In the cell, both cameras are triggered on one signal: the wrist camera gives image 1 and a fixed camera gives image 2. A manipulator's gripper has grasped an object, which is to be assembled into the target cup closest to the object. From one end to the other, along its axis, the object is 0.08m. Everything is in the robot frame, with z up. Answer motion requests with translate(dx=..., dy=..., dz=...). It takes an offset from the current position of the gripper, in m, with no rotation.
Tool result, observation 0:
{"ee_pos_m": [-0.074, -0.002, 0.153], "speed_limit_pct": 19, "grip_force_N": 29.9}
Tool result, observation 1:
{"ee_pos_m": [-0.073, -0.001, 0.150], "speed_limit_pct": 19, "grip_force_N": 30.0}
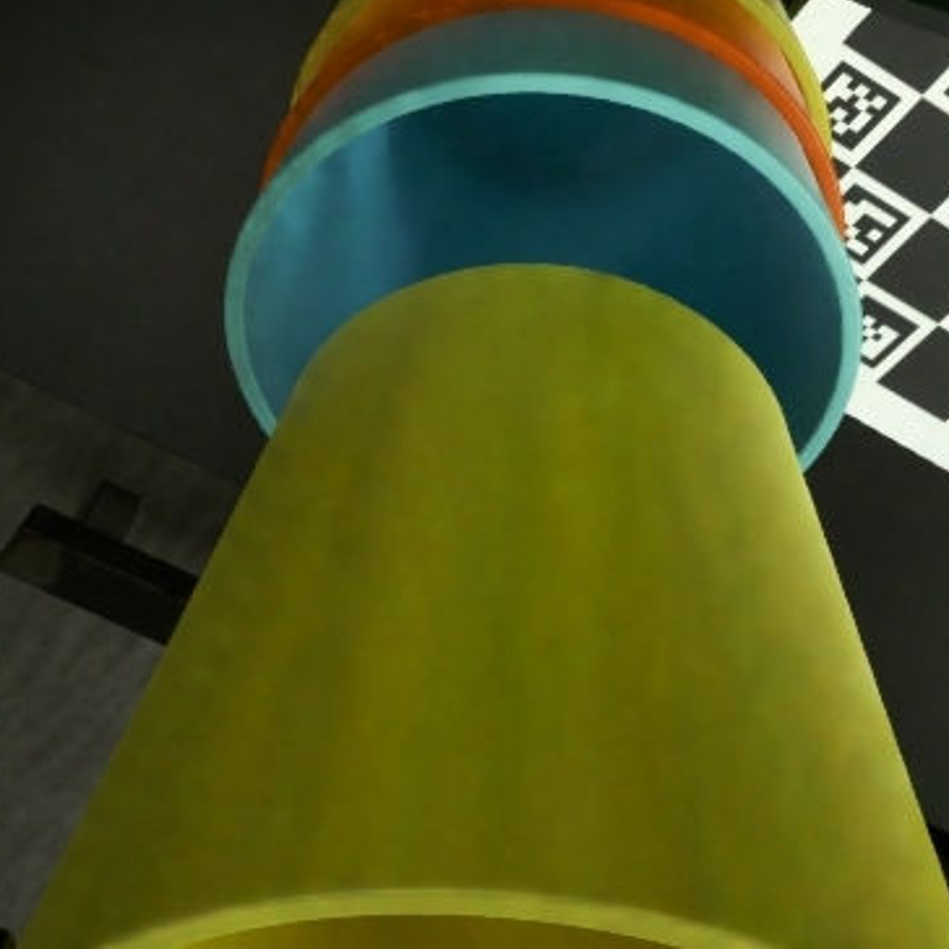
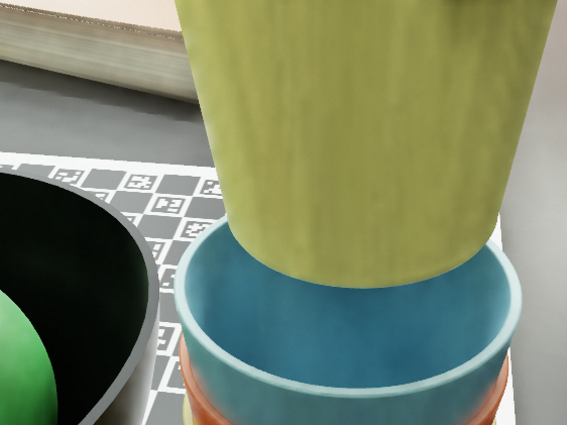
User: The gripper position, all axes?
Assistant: [-0.073, -0.001, 0.150]
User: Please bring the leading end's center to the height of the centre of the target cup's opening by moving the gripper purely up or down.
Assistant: translate(dx=0.000, dy=0.000, dz=-0.016)
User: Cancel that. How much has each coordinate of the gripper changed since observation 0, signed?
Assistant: [0.001, 0.001, -0.003]
